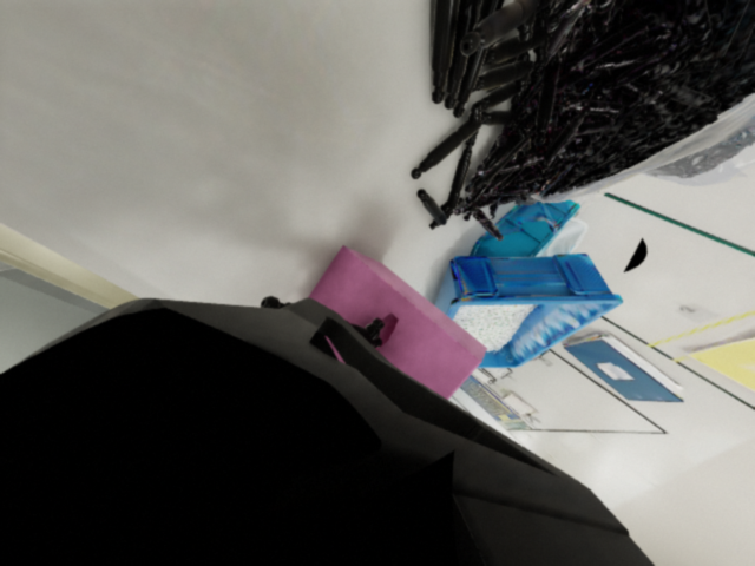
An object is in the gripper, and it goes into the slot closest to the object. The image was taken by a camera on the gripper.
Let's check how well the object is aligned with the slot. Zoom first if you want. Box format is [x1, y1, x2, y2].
[200, 270, 430, 500]
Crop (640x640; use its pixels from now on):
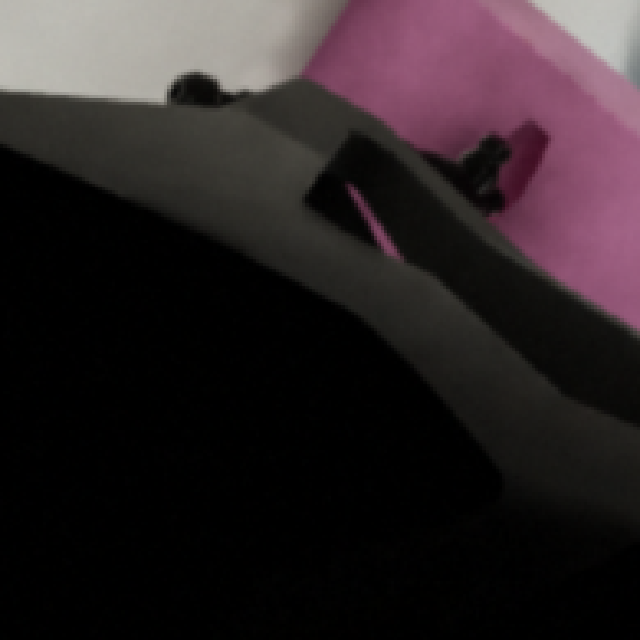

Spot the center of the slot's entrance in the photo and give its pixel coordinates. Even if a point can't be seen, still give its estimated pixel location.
[502, 176]

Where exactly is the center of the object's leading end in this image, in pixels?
[495, 202]

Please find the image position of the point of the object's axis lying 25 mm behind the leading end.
[389, 165]

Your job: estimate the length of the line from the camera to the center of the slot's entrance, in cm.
12.1 cm

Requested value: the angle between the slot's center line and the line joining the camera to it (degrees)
26

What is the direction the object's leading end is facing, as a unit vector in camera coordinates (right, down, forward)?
[0.62, 0.38, 0.68]

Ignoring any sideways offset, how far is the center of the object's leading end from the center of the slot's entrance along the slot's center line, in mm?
2.1 mm

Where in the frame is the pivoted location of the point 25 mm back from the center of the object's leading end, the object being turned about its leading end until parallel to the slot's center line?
[415, 219]

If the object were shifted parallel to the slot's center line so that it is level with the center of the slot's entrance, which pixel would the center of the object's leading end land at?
[500, 201]

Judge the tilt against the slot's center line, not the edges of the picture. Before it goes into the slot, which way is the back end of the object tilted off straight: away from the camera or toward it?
The back end is tilted 11° away from the camera.

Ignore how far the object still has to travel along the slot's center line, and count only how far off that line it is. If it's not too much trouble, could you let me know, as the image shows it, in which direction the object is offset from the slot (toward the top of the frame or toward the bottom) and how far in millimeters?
Toward the bottom of the frame, 4.0 mm

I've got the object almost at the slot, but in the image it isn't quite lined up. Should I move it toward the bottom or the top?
top

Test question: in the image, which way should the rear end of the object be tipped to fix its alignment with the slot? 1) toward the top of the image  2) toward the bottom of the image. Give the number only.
2

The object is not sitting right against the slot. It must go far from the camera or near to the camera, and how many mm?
Near to the camera, by 1.2 mm.

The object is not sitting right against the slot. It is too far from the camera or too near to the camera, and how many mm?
Too far from the camera, by 1.2 mm.
